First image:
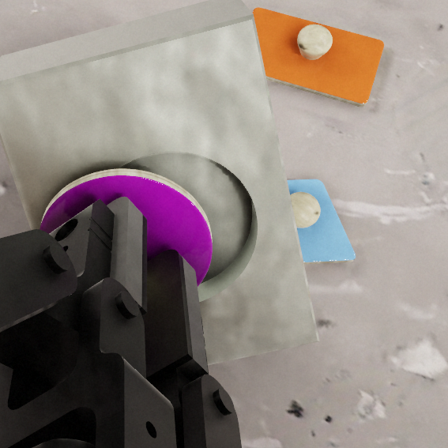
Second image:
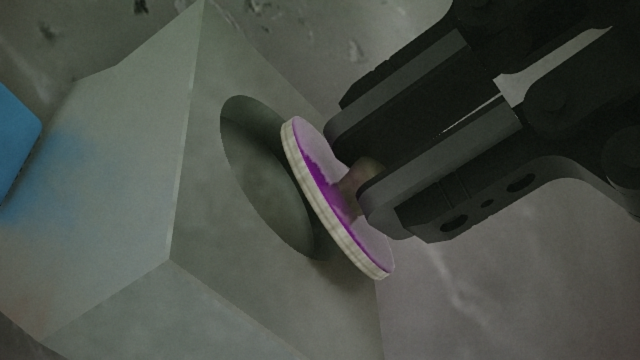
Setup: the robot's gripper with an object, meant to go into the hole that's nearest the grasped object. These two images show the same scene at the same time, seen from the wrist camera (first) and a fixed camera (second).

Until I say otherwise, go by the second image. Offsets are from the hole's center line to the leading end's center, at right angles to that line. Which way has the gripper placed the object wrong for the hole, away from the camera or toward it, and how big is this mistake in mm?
Away from the camera, 4.0 mm.
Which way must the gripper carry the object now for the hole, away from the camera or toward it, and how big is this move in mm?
Toward the camera, 4.0 mm.
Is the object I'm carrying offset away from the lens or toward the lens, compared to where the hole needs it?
It's offset away from the lens.
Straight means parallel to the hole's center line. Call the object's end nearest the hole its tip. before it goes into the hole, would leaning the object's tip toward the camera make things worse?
yes
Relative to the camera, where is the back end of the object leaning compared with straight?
Away from the camera
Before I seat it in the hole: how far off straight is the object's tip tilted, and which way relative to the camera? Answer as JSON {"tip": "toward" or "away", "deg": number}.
{"tip": "toward", "deg": 10}
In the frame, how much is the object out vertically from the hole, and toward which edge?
10.7 mm, toward the bottom edge
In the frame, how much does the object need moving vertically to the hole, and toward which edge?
10.7 mm, toward the top edge
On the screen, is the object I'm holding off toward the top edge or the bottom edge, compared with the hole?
bottom
